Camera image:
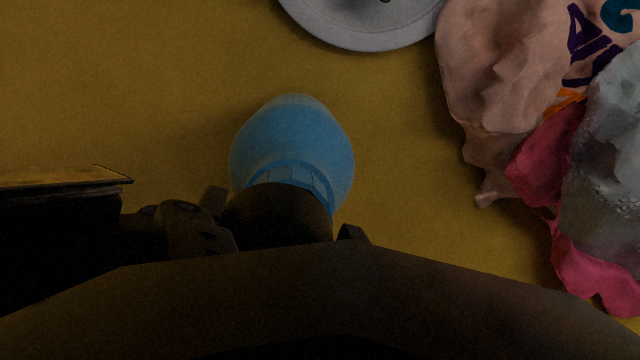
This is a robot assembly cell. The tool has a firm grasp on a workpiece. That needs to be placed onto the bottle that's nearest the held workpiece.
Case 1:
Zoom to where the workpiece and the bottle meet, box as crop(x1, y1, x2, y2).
crop(140, 130, 340, 330)
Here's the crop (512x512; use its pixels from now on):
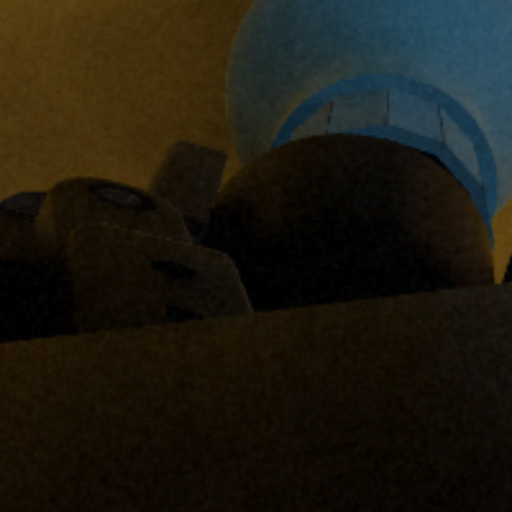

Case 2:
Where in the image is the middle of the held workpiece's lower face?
(344, 270)

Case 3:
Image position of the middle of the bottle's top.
(378, 237)

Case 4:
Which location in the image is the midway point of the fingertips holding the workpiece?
(346, 267)

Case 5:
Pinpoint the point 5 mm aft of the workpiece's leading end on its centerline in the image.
(342, 289)

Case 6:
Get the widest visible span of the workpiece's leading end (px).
300

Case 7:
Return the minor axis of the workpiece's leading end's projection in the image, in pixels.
263

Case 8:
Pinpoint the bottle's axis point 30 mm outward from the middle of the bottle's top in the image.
(375, 317)

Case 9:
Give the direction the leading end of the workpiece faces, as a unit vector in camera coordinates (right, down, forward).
[-0.03, -0.36, 0.93]

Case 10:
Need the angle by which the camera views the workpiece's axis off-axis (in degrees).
27.4

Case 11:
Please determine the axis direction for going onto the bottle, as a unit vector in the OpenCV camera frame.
[-0.05, -0.23, 0.97]

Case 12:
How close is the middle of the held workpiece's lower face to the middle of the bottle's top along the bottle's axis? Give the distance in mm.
15.4 mm

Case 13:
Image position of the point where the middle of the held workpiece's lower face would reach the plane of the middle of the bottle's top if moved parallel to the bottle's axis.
(348, 233)

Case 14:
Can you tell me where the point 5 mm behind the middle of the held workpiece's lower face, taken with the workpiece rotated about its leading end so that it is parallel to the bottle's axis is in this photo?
(343, 284)

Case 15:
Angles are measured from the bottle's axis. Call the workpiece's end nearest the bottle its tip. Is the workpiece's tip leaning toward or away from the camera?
It's leaning toward the camera.

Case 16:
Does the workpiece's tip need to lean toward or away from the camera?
It needs to lean away from the camera.

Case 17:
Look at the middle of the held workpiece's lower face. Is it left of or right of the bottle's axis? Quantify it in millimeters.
4.1 mm left

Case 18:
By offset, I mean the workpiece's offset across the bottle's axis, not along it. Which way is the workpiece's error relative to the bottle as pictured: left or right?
Left

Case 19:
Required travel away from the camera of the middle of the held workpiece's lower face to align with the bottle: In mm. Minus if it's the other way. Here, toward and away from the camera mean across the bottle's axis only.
0.3

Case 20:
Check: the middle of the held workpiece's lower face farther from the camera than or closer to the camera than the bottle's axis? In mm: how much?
0.3 mm closer

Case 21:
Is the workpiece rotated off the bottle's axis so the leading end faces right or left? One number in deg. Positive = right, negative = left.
0.5

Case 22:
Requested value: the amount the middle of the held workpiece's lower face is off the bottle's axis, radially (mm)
4.1
